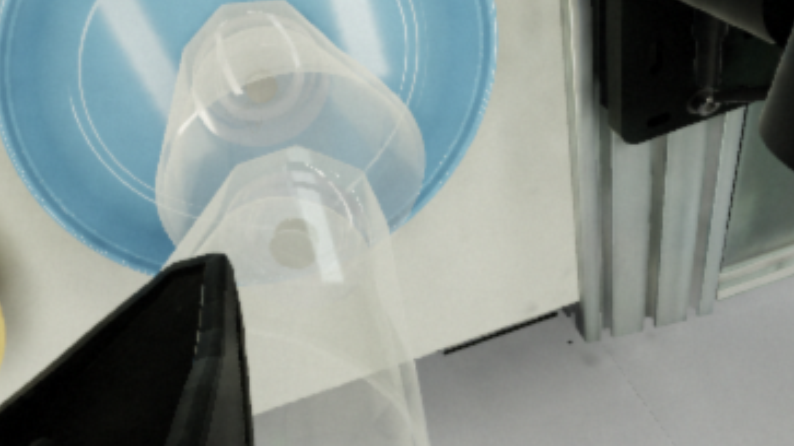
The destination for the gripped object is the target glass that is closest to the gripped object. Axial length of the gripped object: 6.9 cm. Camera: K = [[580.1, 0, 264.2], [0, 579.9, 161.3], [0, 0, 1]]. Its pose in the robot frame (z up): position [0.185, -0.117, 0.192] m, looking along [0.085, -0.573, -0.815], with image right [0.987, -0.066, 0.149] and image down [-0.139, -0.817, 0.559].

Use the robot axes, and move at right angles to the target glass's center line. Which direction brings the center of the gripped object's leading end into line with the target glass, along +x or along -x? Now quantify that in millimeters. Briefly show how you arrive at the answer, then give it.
Move right ≈ 0.4 mm, along [0.98, 0.20, 0.00]
Move to the far side ≈ 2.6 mm, along [0.20, -0.98, 0.00]
x: 0.4 × 0.98 + 2.6 × 0.2 = 0.9 mm
Answer: 0.9 mm +x
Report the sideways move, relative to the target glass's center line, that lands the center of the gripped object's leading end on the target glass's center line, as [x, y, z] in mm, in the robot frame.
[0.9, -2.4, 0.0]
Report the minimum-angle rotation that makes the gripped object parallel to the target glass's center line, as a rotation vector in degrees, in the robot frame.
[4, 19, 0]
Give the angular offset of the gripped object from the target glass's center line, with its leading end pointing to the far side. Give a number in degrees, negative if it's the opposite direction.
8
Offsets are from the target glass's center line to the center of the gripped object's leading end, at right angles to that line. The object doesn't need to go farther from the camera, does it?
Yes, it does.
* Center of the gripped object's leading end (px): [300, 217]
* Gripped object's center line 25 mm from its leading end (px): [286, 279]
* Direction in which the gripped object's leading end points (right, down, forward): [0.19, -0.52, 0.84]
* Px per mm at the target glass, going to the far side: 2.6
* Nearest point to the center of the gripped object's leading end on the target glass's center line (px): [304, 223]
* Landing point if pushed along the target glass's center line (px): [290, 184]
